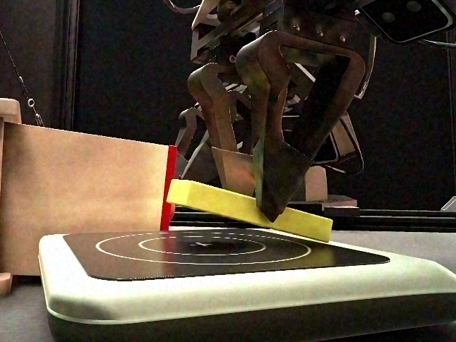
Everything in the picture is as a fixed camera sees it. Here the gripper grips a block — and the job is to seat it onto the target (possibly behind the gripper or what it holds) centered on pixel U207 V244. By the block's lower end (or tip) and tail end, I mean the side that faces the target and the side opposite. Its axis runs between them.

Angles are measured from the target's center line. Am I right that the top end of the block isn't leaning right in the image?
No
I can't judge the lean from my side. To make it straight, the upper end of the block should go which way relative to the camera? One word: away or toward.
toward
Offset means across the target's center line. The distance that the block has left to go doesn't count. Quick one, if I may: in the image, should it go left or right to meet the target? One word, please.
left
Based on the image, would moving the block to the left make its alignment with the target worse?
No
